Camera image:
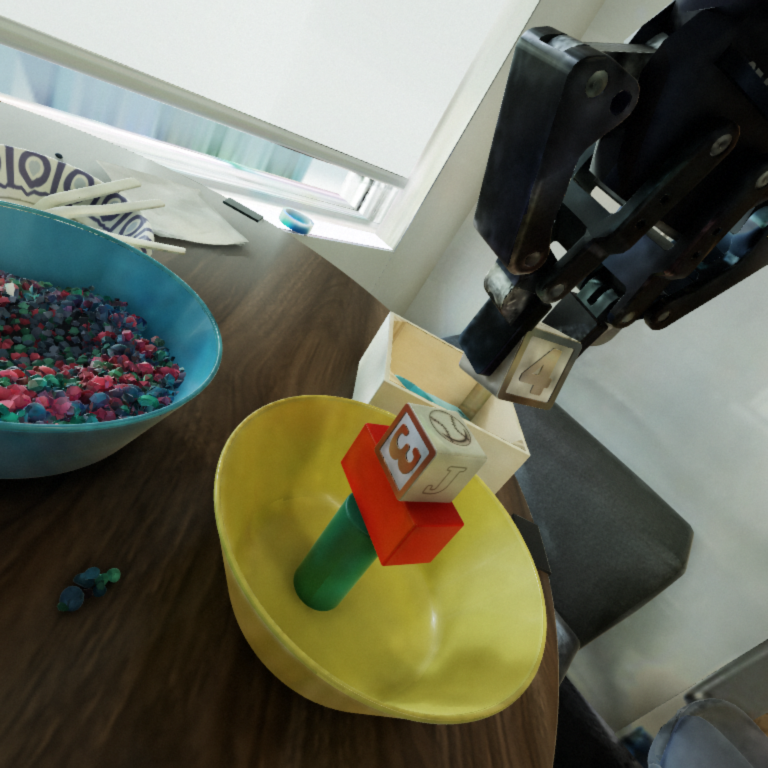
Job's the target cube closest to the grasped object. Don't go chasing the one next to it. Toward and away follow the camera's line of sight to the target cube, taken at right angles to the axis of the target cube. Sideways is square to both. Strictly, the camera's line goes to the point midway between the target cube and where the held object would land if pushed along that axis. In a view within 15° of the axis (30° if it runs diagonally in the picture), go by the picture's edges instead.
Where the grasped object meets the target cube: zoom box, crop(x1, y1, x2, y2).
crop(330, 300, 570, 540)
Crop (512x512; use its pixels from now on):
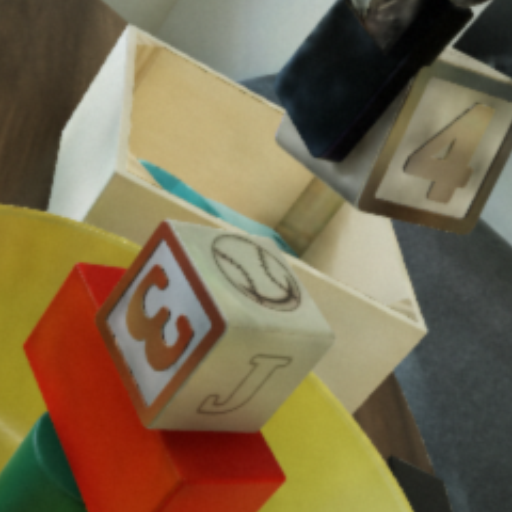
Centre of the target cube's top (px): x=252, y=276
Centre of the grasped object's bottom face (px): x=367, y=189
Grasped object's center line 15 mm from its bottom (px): x=400, y=120
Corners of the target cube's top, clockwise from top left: x=163, y=214, x=272, y=235, x=341, y=338, x=228, y=326
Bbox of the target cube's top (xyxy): [163, 214, 341, 338]
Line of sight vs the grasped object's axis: 77.3°
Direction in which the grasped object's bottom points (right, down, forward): [-0.36, 0.88, 0.30]
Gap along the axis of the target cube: 24.6 mm
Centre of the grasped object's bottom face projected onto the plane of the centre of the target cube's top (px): x=295, y=276
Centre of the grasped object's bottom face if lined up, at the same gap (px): x=325, y=185

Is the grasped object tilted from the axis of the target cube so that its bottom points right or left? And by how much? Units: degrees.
12.9° right

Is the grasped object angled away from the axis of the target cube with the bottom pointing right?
Yes

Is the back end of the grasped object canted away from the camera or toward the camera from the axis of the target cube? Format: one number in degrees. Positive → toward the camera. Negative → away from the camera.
-7.0

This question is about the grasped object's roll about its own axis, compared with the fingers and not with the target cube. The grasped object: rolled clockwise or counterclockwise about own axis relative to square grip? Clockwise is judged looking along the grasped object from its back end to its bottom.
Clockwise

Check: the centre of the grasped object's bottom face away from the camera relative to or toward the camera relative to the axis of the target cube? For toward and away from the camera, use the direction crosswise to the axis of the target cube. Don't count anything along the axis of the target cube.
Away

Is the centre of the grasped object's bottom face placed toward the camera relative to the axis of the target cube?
No

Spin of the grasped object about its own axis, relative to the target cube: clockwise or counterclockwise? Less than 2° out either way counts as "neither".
Clockwise
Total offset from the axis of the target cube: 13.9 mm
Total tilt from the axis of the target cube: 14.6°
